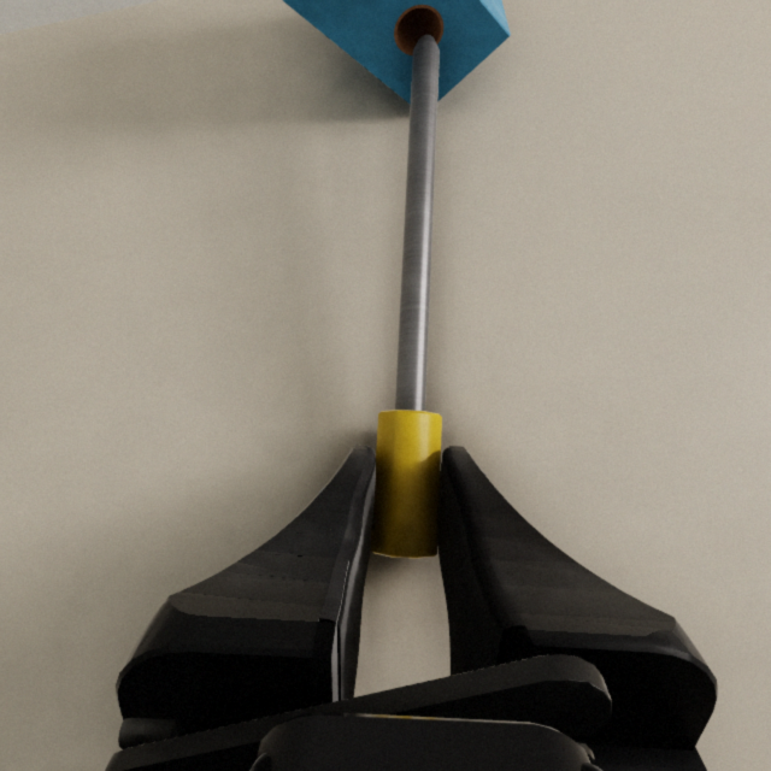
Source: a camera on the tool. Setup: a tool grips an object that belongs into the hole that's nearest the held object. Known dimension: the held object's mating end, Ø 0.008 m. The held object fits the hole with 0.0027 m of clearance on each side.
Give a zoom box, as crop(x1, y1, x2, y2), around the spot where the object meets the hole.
crop(350, 0, 510, 160)
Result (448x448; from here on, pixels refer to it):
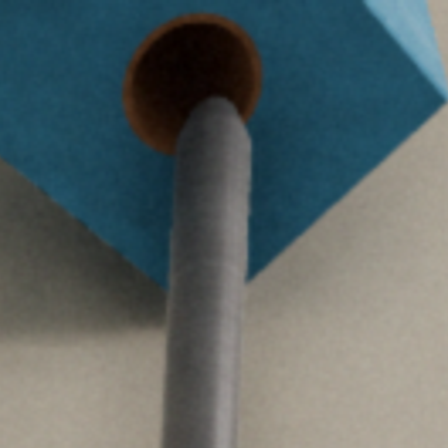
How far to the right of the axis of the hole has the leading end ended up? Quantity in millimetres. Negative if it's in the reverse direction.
1.8
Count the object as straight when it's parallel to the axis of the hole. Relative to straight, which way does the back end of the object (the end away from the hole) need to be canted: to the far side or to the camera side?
Camera side
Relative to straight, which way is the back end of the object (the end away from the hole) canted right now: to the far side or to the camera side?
Far side
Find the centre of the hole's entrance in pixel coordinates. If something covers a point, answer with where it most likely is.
(192, 88)
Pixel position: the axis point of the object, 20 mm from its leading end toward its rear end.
(207, 276)
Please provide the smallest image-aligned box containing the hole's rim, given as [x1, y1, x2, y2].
[130, 21, 254, 149]
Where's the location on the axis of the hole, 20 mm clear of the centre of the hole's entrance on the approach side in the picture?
(215, 222)
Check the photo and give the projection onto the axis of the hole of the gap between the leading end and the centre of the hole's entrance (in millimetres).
4.4
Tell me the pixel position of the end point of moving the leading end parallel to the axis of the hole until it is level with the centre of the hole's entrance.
(209, 87)
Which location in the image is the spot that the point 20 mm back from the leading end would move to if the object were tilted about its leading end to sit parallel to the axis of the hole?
(238, 252)
